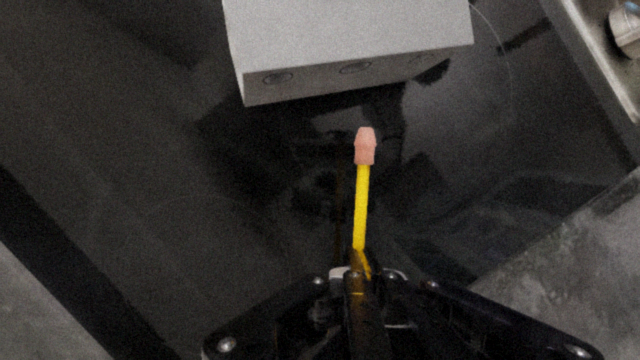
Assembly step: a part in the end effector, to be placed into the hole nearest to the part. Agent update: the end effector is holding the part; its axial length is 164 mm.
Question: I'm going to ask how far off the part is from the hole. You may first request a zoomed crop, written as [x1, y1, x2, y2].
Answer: [250, 0, 470, 220]
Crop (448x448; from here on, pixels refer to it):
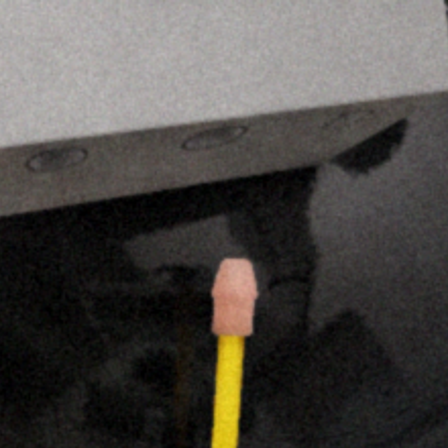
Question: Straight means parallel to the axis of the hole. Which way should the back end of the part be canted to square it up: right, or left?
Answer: It should be canted right.
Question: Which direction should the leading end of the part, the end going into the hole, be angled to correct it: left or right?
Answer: left
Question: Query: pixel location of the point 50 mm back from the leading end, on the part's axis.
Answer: (226, 421)
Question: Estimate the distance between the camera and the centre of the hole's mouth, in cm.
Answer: 16.1 cm
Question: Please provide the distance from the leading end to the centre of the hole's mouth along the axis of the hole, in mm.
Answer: 35.3 mm
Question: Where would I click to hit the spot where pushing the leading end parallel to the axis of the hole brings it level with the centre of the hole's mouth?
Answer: (212, 138)
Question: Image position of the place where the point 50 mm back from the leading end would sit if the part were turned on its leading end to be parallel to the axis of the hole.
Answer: (268, 419)
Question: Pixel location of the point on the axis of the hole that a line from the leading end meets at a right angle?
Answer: (238, 259)
